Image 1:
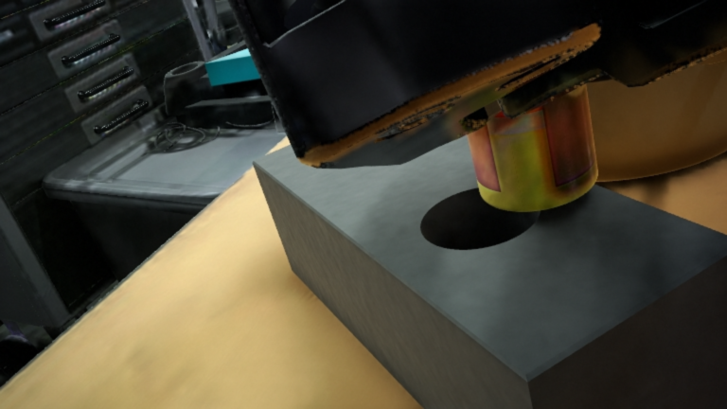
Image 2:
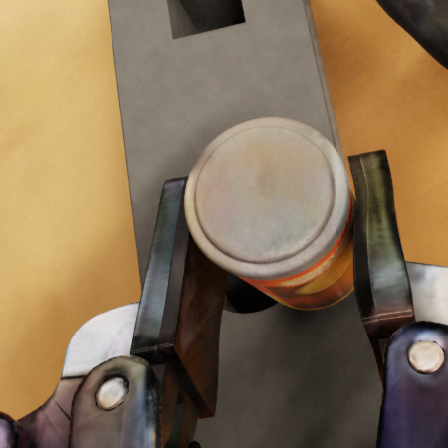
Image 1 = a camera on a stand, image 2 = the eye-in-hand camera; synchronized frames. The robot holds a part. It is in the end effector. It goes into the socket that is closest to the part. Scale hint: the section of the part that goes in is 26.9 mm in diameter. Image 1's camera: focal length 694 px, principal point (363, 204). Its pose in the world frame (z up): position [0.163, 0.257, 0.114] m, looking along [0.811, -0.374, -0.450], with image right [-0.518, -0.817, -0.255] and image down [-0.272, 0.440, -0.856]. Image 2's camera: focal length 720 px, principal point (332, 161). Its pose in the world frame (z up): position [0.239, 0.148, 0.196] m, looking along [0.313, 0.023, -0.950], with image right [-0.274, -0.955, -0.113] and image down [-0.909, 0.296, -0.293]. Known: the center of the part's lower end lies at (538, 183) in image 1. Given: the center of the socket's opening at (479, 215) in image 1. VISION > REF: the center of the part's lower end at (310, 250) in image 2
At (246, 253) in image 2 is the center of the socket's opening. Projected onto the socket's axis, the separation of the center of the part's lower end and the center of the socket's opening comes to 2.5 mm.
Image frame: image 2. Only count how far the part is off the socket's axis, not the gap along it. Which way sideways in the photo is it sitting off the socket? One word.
right
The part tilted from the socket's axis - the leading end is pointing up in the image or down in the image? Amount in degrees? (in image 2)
Down, 0.8°
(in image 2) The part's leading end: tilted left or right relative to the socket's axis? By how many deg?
Right, 0.5°
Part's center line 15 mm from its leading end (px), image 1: (527, 124)
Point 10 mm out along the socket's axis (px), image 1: (471, 177)
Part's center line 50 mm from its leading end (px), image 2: (263, 192)
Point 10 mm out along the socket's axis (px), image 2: (236, 245)
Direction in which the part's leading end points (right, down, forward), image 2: [0.12, 0.31, 0.94]
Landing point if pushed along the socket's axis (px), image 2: (312, 252)
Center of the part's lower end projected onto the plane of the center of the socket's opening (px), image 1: (539, 193)
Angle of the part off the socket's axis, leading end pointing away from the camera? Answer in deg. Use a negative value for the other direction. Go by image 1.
-0.5
